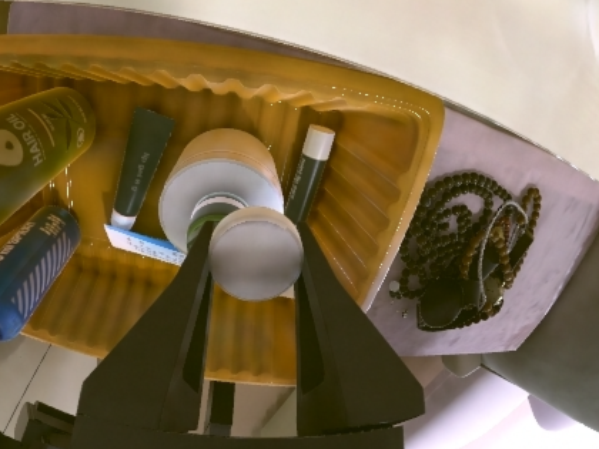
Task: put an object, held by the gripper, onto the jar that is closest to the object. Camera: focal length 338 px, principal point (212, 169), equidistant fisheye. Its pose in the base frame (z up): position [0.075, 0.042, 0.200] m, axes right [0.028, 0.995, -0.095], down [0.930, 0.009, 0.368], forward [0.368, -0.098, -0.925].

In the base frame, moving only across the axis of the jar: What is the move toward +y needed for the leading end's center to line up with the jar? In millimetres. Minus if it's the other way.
-14

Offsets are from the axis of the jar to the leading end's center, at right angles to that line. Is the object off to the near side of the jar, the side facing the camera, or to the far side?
near

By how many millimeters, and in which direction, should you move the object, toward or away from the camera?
14 mm away from the camera

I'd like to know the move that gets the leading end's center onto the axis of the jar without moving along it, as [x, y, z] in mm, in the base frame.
[13.5, -14.5, 0.0]

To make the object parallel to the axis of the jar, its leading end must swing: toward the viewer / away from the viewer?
toward

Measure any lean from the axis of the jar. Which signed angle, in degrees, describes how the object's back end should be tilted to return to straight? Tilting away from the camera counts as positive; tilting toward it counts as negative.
+11°

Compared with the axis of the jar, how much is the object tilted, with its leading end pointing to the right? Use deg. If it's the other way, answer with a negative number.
1

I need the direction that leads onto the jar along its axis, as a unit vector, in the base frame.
[0.00, 0.00, -1.00]

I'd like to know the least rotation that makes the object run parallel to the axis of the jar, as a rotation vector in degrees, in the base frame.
[0, 11, 0]

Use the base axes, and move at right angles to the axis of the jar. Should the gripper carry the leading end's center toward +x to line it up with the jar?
yes
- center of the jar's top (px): (217, 255)
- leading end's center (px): (255, 249)
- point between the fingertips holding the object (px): (255, 230)
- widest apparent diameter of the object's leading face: 91 px
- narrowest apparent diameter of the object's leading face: 83 px
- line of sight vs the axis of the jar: 37°
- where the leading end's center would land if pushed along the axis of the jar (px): (254, 228)
